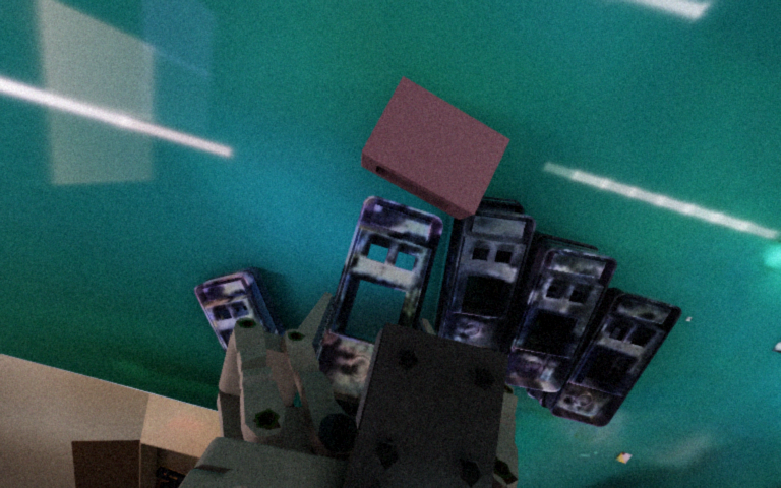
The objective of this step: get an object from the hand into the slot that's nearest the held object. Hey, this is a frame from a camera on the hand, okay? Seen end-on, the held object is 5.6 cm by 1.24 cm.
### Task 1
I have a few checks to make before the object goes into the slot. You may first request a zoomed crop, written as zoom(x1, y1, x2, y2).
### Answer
zoom(260, 60, 630, 430)
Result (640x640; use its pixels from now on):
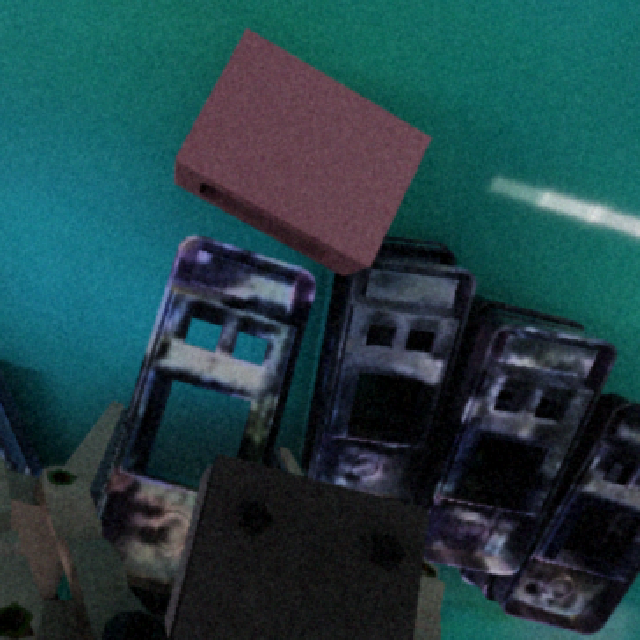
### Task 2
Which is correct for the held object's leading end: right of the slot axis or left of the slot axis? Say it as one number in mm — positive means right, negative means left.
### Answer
-0.1
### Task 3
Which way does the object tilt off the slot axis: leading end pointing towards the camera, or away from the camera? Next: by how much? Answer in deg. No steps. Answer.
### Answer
away, 1°
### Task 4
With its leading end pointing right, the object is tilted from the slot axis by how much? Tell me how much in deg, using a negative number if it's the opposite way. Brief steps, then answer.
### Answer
Leading end at [250, 255]
50 mm back along its center line: [215, 376]
If it were straight, that would be at [192, 367]
The difference has a component of 24.7 px right
At about 2.59 px/mm, that's 24.7 / 2.59 = 9.5 mm
Its rear end leans asin(9.5 / 50) = 11° that way, so its leading end points left
Answer: -11
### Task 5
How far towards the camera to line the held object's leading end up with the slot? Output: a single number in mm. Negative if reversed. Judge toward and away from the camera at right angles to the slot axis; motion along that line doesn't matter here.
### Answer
9.0
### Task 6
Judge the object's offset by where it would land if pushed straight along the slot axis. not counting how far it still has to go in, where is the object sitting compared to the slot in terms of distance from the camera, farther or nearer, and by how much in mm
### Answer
farther, 9.0 mm
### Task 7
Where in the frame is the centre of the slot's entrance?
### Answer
[266, 224]
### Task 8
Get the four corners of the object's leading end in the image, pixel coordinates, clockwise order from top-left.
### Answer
[191, 232], [312, 271], [303, 276], [189, 240]
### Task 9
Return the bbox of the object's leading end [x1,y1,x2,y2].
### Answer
[189, 232, 312, 276]
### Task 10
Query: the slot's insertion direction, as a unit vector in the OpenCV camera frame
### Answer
[0.45, -0.88, 0.11]
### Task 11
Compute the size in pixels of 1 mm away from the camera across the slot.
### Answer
0.9
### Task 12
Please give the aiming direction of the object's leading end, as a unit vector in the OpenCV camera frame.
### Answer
[0.27, -0.95, 0.12]
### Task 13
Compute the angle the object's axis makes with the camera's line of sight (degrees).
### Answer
75°
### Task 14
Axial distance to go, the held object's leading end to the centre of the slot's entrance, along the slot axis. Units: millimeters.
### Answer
11.4 mm
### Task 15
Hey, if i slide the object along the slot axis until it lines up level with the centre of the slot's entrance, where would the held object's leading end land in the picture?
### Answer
[262, 230]
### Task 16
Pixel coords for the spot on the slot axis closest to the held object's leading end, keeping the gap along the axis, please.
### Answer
[252, 249]
